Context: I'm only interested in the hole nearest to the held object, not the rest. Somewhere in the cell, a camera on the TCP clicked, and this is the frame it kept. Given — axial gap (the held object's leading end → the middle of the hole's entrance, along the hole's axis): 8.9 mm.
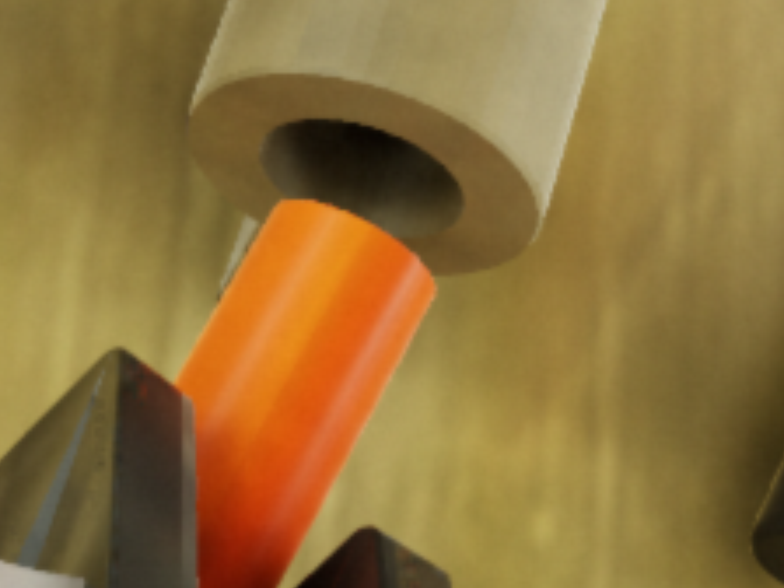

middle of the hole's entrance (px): [361, 179]
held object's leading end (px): [355, 249]
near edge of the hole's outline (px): [377, 128]
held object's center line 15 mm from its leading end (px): [263, 415]
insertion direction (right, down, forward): [0.29, -0.85, 0.43]
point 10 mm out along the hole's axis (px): [326, 286]
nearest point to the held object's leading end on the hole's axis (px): [330, 274]
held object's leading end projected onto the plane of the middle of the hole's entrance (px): [386, 153]
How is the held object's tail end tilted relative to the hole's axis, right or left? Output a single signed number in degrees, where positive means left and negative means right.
10.4
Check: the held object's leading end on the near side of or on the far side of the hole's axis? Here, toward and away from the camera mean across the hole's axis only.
near side
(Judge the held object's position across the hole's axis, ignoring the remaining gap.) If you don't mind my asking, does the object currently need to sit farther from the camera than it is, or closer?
farther
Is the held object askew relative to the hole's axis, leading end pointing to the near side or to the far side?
near side
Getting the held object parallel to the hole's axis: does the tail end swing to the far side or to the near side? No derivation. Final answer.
near side
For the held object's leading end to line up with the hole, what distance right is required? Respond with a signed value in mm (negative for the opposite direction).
-1.3
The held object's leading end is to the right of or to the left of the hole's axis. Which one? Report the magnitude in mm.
1.3 mm right
